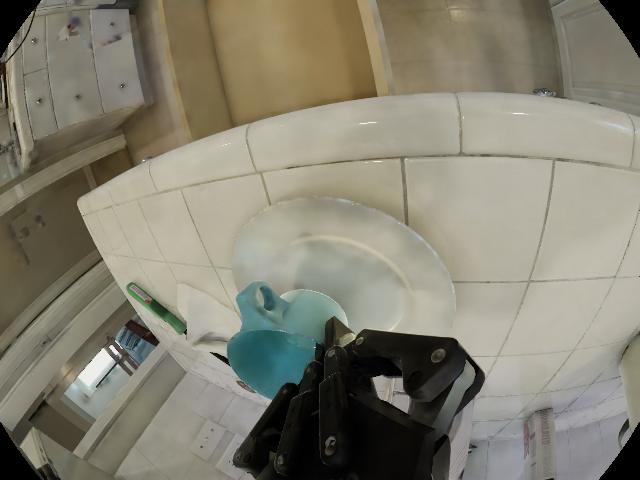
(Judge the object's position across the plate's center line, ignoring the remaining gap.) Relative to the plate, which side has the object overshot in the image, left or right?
Left

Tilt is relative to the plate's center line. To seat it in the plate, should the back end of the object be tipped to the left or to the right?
left

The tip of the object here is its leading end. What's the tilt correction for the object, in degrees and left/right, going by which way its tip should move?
5° right

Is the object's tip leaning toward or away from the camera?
It's leaning away from the camera.

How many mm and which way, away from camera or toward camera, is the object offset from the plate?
11 mm away from the camera.

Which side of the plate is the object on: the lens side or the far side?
the far side

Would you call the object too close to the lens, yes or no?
No
